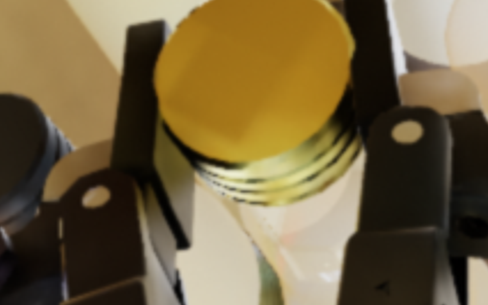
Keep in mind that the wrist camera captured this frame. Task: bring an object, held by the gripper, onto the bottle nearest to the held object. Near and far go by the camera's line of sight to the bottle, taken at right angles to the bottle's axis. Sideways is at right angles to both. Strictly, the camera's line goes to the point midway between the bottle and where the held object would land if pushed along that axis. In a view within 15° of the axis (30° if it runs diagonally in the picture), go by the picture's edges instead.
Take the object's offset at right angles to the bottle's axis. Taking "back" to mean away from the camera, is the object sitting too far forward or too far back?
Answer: too far back
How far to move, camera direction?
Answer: 2.0 mm toward the camera.
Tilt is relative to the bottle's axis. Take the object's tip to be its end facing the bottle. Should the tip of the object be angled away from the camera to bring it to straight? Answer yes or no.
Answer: no
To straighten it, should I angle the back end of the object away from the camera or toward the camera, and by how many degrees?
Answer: Away from the camera, 9.6 degrees
